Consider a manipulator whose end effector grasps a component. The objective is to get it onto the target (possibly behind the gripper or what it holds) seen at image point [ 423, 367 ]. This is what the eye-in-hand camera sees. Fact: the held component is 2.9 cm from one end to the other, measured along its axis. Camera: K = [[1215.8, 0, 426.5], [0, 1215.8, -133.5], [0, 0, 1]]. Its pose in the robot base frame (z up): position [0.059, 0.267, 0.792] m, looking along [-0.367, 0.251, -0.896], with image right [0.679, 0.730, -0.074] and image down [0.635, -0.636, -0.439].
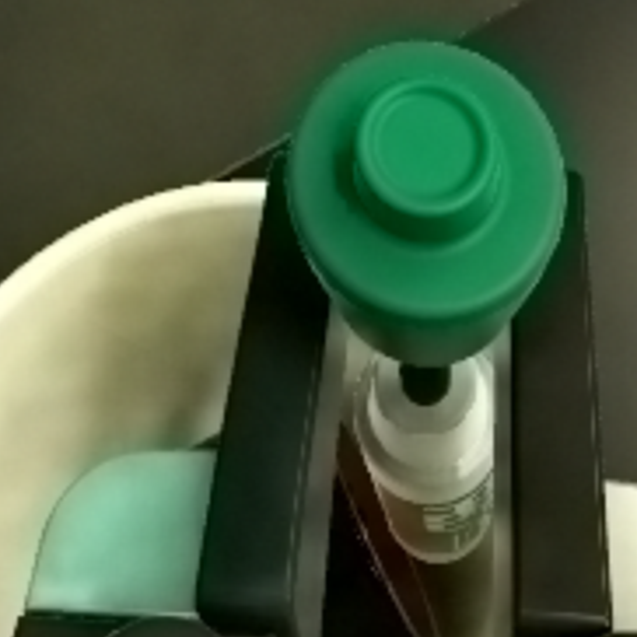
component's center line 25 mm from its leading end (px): [424, 151]
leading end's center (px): [423, 260]
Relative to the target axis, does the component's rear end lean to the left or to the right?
right
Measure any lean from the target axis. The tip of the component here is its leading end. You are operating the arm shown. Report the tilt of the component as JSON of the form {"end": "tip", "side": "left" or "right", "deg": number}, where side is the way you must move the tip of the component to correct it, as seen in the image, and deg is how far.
{"end": "tip", "side": "right", "deg": 4.6}
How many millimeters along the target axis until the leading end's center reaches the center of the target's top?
Hard to tell when looking along the axis: roughly 15 to 29 mm. A side view would help.
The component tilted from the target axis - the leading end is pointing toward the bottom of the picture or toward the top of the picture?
down
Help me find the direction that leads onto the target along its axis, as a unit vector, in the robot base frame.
[0.00, 0.00, -1.00]
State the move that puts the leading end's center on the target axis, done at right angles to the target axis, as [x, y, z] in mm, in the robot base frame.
[3.2, -5.8, 0.0]
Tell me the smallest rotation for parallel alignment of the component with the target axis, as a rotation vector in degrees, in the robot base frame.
[8, 2, 0]
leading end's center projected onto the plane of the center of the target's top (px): [443, 299]
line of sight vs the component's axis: 15.5 deg
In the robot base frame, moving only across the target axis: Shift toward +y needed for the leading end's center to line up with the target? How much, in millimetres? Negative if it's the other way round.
-5.8
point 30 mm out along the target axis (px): [393, 339]
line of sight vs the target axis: 5.8 deg
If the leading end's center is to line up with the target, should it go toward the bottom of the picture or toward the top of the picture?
down
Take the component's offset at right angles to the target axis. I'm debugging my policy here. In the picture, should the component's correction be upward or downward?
Downward
